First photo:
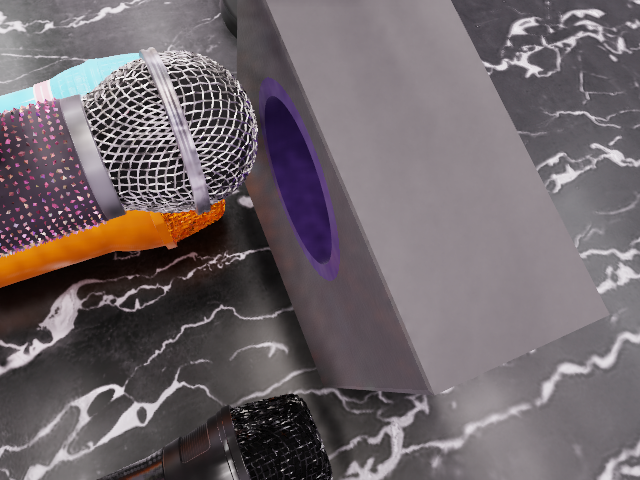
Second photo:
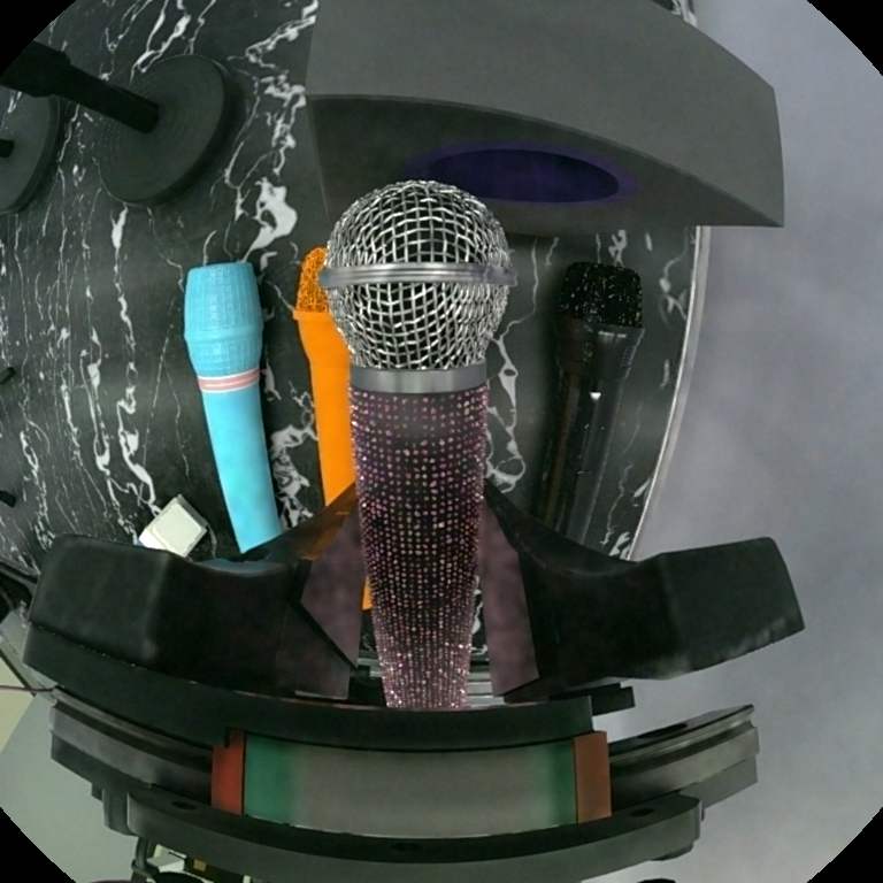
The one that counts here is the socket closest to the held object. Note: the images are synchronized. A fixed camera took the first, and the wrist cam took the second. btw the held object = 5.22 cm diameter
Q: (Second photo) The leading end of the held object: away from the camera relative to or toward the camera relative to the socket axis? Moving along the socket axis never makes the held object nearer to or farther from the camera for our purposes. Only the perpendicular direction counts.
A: Toward
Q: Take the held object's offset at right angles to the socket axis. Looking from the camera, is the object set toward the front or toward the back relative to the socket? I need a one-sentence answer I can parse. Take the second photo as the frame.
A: It is set toward the front.
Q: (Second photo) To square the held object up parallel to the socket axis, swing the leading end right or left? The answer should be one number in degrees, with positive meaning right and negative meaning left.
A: +1
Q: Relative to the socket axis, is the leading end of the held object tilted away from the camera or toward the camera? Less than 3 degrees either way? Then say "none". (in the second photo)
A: none
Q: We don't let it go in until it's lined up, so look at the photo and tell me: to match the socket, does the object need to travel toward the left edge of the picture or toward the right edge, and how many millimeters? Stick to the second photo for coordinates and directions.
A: Toward the right edge, 28 mm
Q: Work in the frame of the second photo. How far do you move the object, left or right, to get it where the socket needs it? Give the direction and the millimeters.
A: 28 mm right
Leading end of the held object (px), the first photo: x=252, y=112
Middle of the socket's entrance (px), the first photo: x=295, y=183
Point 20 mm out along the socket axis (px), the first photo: x=234, y=202
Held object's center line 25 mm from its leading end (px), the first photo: x=177, y=134
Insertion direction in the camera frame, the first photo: [0.91, -0.33, 0.24]
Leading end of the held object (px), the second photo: x=417, y=184
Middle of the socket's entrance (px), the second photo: x=521, y=181
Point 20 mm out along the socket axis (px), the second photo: x=518, y=248
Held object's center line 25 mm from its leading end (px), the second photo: x=417, y=274
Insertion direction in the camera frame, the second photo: [0.03, -0.92, -0.39]
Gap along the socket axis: 4 mm
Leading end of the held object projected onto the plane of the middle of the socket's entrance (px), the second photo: x=418, y=170
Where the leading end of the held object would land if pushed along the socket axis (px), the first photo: x=263, y=108
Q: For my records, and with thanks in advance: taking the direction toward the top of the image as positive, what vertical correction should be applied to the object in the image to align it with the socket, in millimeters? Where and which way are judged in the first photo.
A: -25 mm
